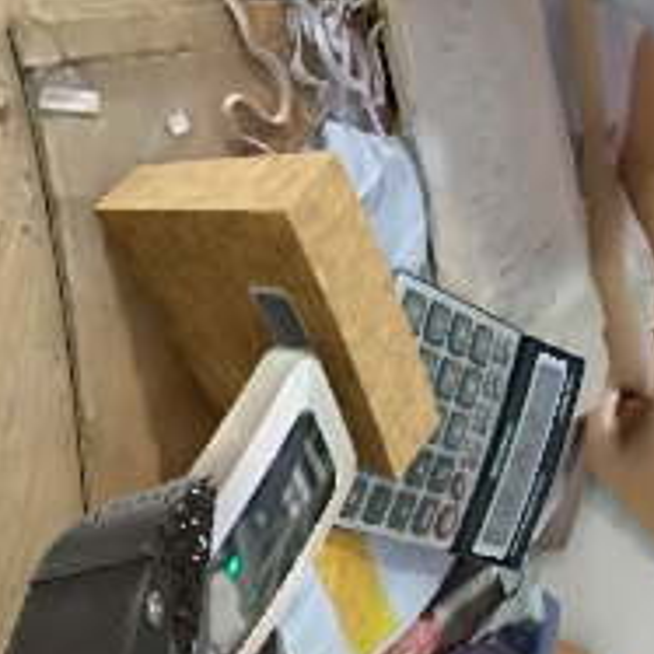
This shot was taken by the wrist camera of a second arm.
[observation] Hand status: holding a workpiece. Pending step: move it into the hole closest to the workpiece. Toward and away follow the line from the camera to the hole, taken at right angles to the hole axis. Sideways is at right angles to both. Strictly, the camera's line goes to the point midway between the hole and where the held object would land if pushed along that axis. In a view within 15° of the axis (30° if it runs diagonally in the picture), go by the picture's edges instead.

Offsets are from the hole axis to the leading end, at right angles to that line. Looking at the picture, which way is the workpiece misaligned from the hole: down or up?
Down
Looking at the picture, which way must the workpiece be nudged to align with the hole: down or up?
Up
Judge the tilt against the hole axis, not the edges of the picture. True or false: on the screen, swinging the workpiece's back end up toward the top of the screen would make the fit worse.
False
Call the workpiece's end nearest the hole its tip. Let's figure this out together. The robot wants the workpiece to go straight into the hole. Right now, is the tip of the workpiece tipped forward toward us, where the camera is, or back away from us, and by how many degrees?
Back away from us, 9 degrees.
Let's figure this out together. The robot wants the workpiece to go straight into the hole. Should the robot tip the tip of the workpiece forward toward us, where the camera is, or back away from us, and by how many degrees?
Forward toward us, 9 degrees.
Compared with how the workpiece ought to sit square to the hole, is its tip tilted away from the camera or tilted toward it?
Away from the camera
